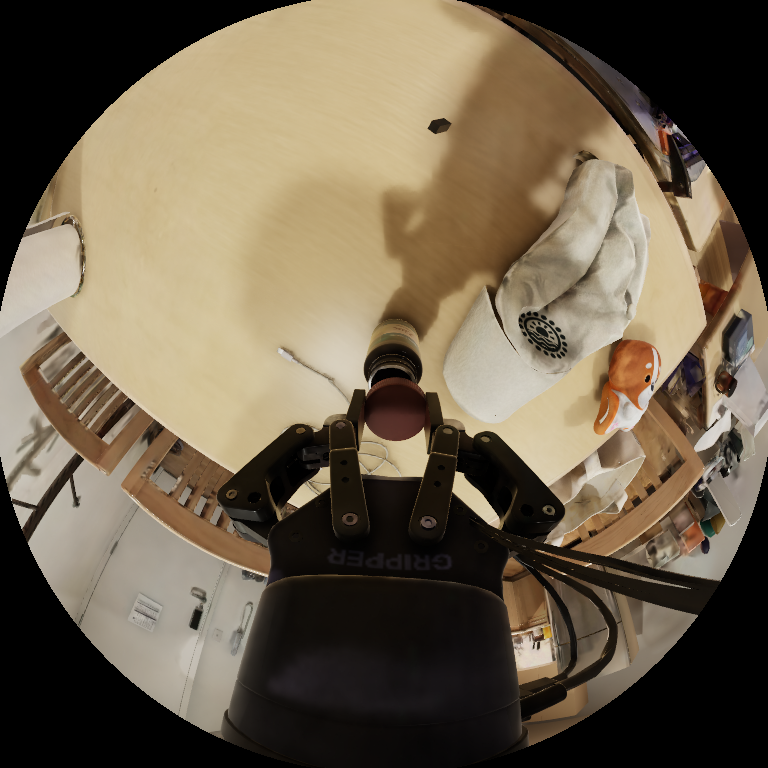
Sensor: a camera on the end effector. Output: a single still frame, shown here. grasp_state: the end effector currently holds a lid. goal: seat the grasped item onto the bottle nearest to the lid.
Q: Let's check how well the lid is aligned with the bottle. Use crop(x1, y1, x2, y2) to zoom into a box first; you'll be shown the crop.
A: crop(330, 370, 430, 470)
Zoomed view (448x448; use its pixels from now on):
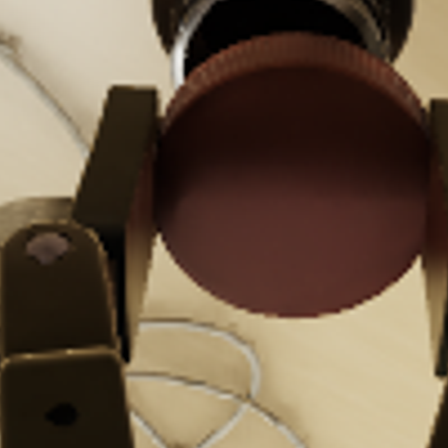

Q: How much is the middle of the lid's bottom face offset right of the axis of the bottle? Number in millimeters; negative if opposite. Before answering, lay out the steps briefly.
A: Leading end at (295, 163), bottle at (277, 74)
Gap along the axis ≈ 23.4 mm
Pushed straight on, it lands at (298, 77)
Its miss has a component of 20.8 px right
Scale that way ≈ 6.2 px/mm
Offset = 20.8 / 6.2 = 3.4 mm
Final answer: 3.4

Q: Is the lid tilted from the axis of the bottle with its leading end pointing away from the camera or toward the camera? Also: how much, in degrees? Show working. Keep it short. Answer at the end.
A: If it were straight, the lid would be seen about 37° from end-on
It's seen about 28° from end-on
Its tail end leans 37 - 28 = 9° toward the camera, so its leading end points away from the camera
Final answer: Away, 9°

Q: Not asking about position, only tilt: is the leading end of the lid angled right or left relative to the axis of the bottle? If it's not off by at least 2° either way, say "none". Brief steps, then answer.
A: Leading end at (295, 163)
10 mm back along its center line: (294, 197)
If it were straight, that would be at (293, 206)
The difference has a component of 0.0 px right
At about 7.24 px/mm, that's 0.0 / 7.24 = 0.0 mm
Its tail end leans asin(0.0 / 10) = 0° that way
Final answer: none
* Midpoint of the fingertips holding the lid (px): (295, 146)
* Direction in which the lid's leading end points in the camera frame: [0.05, -0.39, 0.92]
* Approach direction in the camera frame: [0.06, -0.53, 0.85]
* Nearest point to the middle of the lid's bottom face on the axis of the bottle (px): (272, 161)
